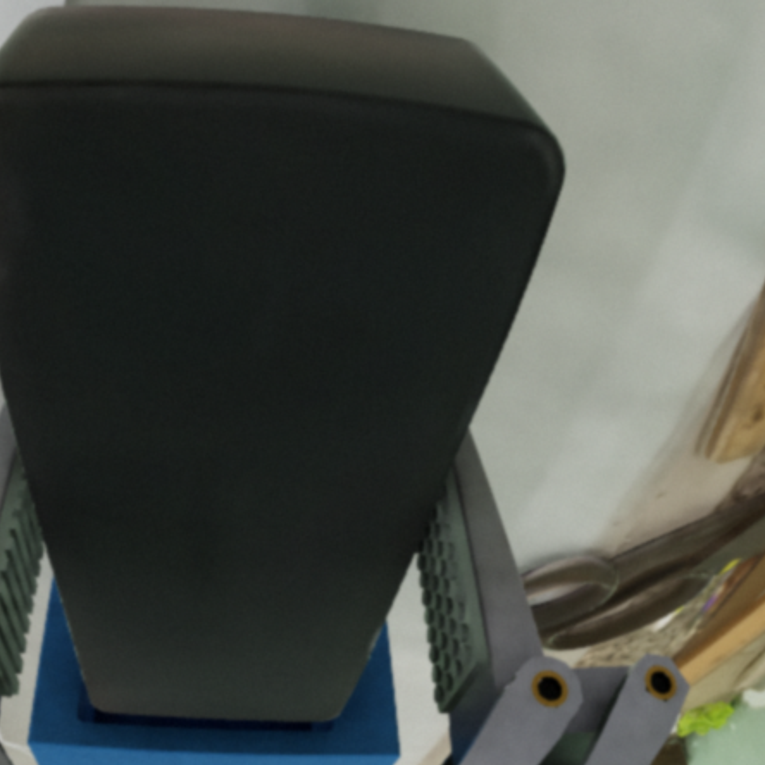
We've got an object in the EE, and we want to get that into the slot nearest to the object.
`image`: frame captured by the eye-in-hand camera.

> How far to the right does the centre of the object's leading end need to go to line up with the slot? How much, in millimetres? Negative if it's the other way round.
-3
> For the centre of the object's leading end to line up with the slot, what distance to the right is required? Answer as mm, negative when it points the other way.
-3
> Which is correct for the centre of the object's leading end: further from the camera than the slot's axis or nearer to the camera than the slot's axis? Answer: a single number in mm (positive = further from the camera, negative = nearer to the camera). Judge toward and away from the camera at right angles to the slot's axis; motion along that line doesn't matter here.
0
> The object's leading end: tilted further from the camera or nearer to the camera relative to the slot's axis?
Further
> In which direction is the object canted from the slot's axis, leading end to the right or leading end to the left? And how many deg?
0°
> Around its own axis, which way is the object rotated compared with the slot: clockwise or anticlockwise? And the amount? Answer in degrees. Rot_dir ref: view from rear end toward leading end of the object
1° clockwise
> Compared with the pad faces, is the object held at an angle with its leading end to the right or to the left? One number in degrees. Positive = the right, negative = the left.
0
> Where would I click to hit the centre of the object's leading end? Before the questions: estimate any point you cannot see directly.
(217, 672)
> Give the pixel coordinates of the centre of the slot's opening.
(207, 675)
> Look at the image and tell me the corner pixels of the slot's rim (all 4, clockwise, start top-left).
(88, 618), (328, 628), (334, 731), (76, 721)
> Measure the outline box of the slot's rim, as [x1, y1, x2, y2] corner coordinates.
[76, 618, 334, 731]
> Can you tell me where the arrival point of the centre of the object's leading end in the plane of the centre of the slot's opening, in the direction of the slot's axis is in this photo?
(216, 676)
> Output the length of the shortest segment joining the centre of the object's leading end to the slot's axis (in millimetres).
3
